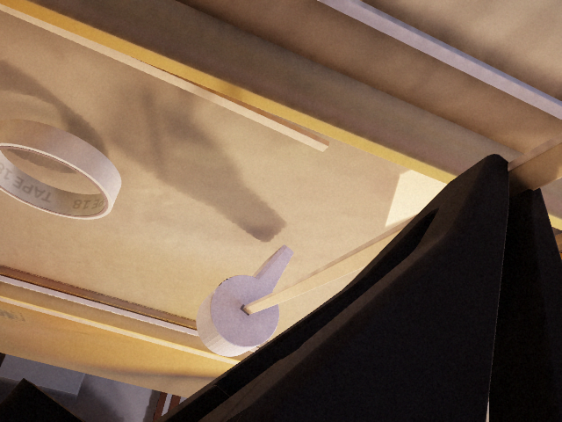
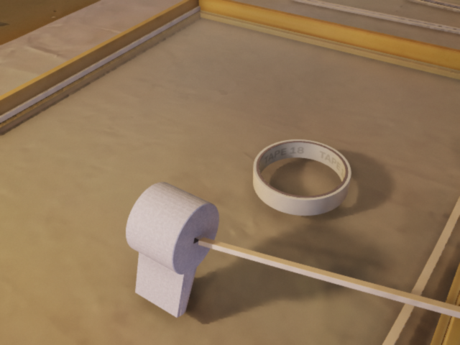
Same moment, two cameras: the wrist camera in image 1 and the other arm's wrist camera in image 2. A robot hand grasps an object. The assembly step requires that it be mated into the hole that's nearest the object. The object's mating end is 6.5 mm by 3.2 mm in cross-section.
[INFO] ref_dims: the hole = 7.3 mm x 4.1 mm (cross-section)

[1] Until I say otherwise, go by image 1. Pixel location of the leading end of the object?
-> [247, 309]
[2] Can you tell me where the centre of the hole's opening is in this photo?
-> [245, 309]
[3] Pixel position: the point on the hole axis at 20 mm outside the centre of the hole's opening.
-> [256, 302]
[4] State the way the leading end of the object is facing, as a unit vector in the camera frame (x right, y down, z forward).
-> [-0.26, 0.28, 0.92]
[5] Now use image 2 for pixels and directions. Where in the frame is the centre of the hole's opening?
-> [197, 239]
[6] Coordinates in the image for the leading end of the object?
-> [201, 241]
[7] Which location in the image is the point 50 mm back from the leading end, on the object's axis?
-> [275, 261]
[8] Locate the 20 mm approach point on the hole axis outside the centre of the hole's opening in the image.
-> [224, 252]
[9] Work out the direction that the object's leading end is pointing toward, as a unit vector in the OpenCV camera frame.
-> [-0.86, -0.16, 0.48]
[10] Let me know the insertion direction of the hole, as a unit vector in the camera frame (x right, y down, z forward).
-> [-0.83, -0.34, 0.44]
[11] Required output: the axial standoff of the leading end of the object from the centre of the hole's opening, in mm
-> 3.1 mm
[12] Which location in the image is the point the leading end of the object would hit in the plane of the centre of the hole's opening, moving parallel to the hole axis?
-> [196, 239]
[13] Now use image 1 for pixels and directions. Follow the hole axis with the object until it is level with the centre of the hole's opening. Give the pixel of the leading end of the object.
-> [246, 310]
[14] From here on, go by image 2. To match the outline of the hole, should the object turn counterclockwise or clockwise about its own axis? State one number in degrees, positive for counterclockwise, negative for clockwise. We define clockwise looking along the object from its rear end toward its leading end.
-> -2
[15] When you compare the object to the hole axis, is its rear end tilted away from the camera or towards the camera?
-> Towards
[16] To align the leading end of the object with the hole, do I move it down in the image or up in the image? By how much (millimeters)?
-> Down, 0.1 mm
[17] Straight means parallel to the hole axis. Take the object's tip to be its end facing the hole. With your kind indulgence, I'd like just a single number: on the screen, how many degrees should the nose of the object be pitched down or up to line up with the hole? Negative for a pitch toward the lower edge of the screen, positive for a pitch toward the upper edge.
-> +10°
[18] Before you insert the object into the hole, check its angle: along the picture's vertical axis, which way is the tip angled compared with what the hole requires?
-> Down
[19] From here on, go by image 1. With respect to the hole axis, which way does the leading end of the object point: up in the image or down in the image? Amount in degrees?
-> Up, 8 deg
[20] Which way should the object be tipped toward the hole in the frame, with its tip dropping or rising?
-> dropping
